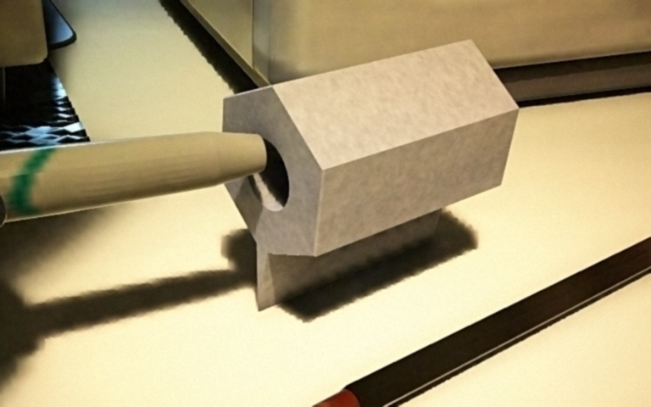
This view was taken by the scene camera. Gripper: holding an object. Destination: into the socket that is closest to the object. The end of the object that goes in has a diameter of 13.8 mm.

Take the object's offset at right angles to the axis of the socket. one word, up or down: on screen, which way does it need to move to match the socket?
down
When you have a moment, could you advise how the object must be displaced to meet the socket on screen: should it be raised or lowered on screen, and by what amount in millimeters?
Lowered, 5.3 mm
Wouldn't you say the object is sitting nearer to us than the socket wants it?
Yes
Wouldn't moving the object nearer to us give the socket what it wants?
No
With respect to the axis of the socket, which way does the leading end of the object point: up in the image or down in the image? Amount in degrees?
down, 8°
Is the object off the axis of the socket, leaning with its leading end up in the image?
no
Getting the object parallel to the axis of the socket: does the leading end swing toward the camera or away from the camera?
away
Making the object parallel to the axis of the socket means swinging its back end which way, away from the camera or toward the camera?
toward
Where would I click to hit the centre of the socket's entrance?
[266, 174]
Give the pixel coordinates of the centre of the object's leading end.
[260, 152]
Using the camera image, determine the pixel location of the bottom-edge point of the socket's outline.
[277, 211]
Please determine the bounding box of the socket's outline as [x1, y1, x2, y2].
[245, 137, 289, 211]
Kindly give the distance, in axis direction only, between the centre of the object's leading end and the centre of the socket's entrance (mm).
2.3 mm
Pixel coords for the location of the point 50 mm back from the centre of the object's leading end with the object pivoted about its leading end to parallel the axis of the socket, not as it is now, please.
[46, 213]
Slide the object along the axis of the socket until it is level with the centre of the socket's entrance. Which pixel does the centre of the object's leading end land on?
[268, 150]
